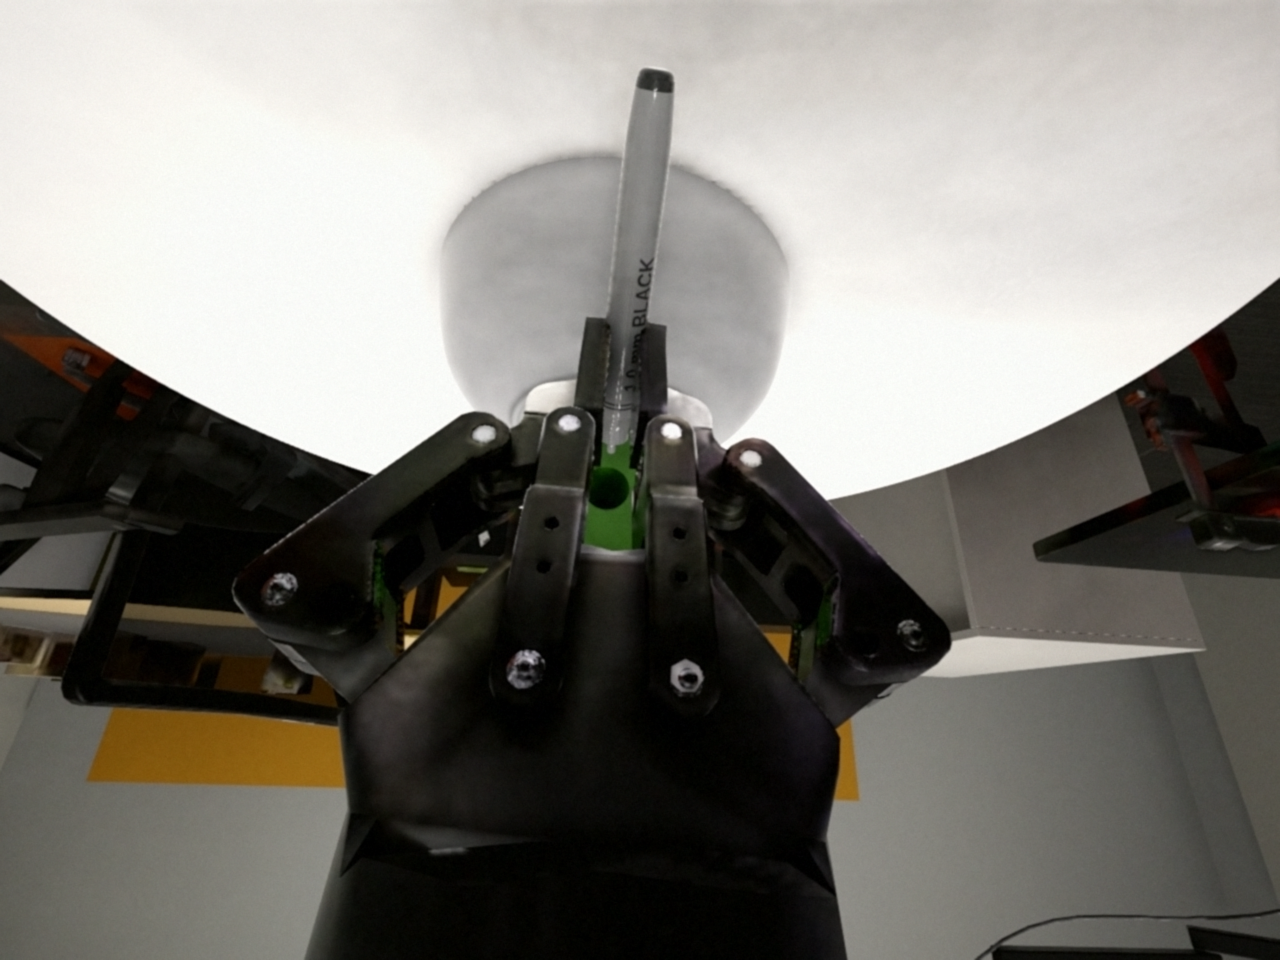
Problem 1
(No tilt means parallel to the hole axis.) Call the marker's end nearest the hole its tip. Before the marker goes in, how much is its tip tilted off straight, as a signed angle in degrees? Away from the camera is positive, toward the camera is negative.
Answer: -28°
